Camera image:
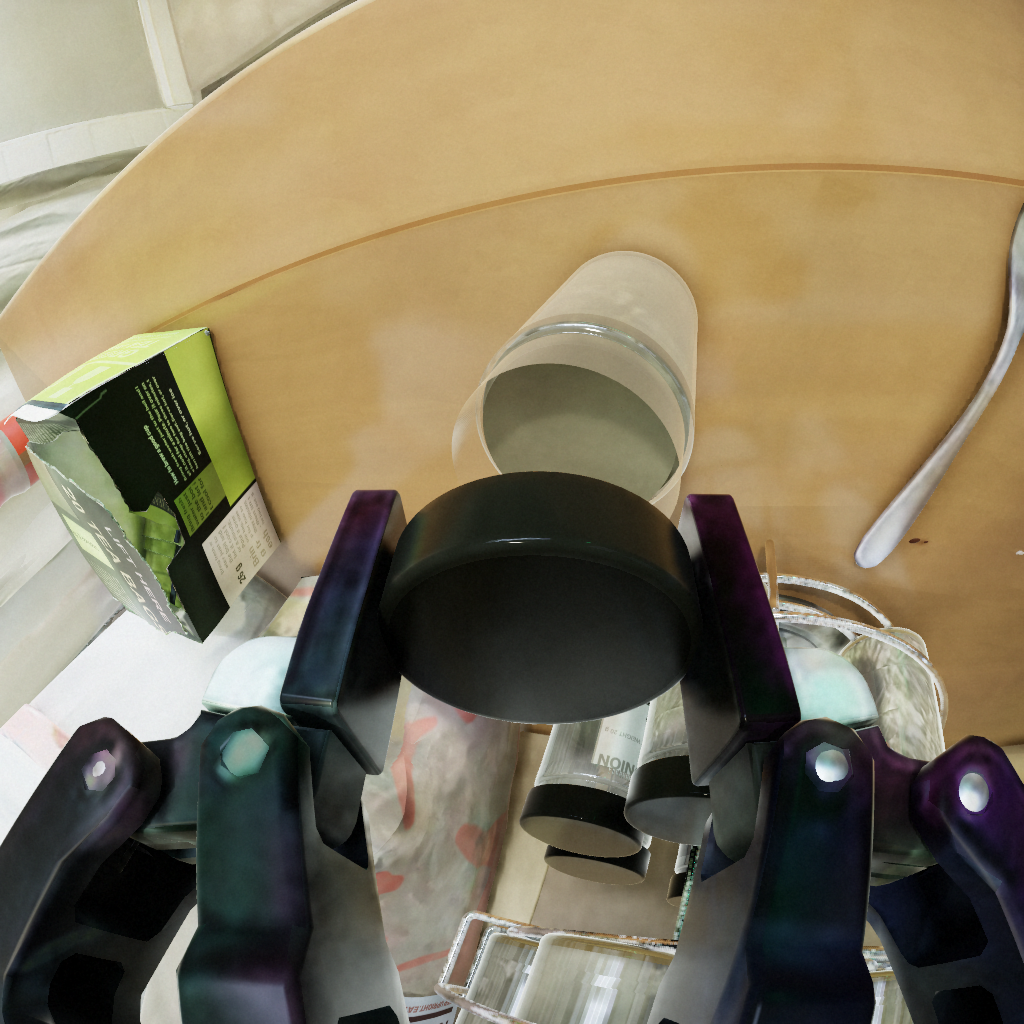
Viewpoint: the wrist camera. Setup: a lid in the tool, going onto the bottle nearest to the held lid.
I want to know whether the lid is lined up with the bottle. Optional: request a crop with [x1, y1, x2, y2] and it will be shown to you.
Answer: [200, 160, 780, 740]
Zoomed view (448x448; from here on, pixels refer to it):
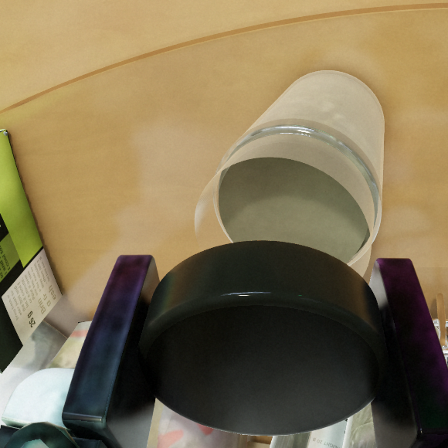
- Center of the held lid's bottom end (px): (264, 331)
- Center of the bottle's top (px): (290, 215)
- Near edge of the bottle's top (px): (316, 147)
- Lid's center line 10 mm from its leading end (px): (262, 373)
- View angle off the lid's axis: 51 degrees
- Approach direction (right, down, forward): [0.31, -0.60, 0.73]
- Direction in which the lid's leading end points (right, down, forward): [0.07, -0.67, 0.74]
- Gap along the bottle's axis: 30.1 mm
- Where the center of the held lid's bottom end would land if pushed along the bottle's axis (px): (296, 245)
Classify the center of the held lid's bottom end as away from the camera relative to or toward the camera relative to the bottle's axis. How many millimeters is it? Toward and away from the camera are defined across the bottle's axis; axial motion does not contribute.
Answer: Away, 7.7 mm
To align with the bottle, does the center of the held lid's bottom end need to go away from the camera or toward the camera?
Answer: Toward
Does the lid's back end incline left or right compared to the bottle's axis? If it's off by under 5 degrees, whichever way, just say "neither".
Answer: Right
